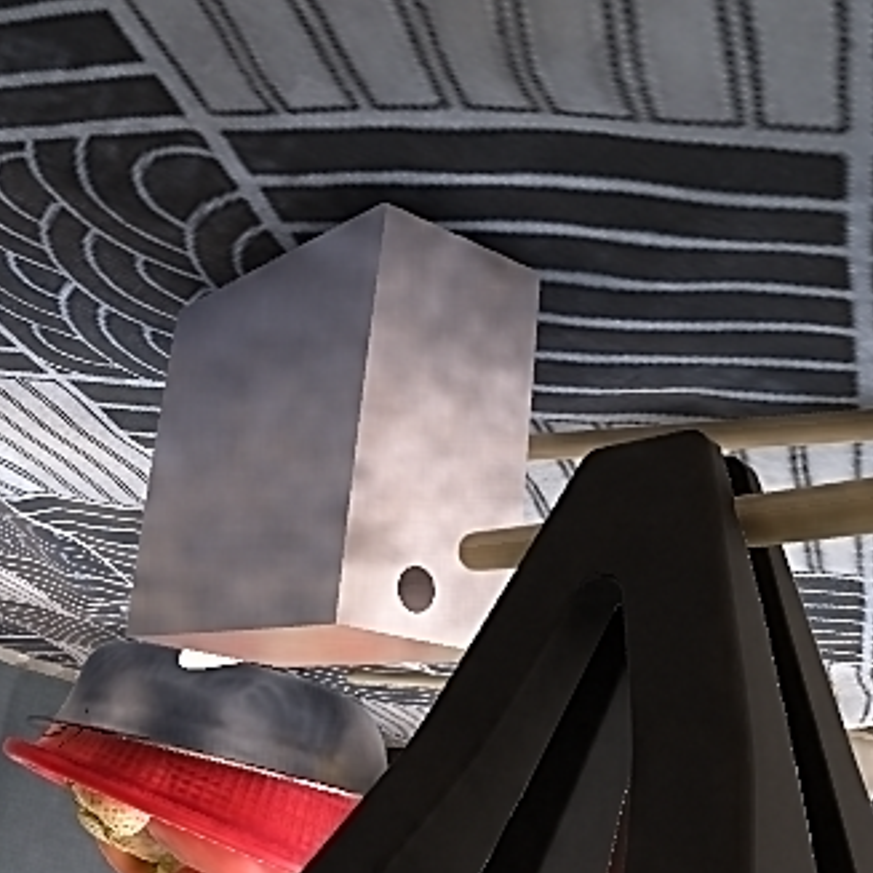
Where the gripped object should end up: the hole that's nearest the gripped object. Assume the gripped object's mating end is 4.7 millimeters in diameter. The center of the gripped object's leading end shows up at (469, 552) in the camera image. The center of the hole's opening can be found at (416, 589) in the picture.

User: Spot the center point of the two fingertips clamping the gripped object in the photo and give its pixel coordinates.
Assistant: (669, 456)

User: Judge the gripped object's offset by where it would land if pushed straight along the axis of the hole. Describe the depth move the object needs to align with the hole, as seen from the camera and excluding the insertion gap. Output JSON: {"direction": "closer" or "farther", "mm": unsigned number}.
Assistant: {"direction": "closer", "mm": 2}

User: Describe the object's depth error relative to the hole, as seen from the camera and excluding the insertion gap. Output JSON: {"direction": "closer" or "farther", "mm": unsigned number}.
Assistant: {"direction": "farther", "mm": 2}

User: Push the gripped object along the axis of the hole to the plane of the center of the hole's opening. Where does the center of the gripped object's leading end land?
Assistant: (426, 558)

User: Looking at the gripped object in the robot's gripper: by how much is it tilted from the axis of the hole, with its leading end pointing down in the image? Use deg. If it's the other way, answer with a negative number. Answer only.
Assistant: -2

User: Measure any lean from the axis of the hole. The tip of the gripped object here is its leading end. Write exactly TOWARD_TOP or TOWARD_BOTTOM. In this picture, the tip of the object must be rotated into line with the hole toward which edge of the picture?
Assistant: TOWARD_BOTTOM

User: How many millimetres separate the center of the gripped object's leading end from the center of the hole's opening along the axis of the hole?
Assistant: 8 mm

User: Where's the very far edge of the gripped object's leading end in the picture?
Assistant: (484, 550)

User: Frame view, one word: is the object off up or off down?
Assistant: up

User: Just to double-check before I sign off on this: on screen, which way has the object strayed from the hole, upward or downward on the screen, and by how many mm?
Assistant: Upward, 3 mm

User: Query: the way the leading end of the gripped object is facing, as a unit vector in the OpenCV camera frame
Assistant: [-0.68, 0.17, 0.72]

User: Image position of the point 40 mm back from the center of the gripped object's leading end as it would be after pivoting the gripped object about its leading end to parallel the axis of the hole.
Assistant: (767, 505)
